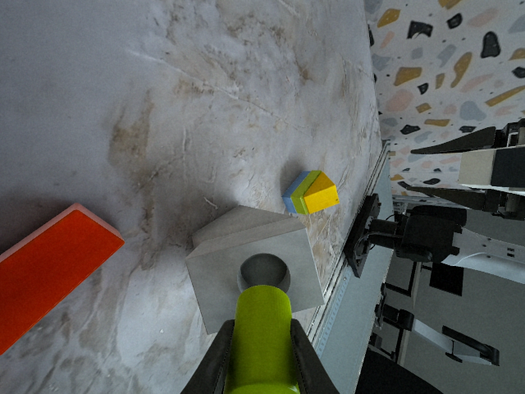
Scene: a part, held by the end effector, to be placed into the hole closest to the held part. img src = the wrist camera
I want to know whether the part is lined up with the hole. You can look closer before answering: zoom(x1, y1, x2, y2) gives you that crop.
zoom(120, 164, 350, 394)
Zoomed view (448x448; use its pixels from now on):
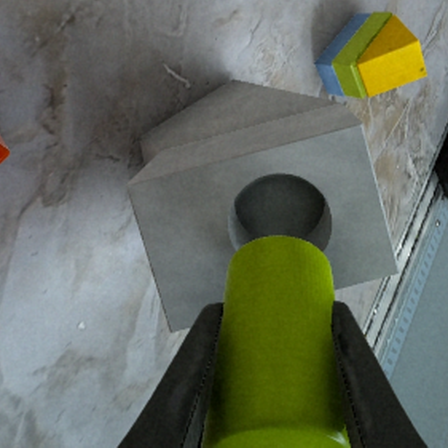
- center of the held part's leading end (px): (279, 270)
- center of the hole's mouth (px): (280, 224)
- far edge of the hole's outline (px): (281, 274)
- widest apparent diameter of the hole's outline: 104 px
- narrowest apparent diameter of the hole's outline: 100 px
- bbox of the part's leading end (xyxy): [227, 233, 330, 302]
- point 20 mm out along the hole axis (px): (281, 265)
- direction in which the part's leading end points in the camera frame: [0.01, -0.41, 0.91]
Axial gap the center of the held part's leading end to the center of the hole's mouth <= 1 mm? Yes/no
no
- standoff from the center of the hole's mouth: 11.1 mm
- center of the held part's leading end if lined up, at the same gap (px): (280, 245)
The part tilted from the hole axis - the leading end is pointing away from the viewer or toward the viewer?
toward
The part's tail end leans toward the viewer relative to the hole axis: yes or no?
no
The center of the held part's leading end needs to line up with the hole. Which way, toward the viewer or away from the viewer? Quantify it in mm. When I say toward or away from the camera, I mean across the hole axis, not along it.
toward, 7.1 mm
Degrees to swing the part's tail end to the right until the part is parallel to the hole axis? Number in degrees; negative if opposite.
1
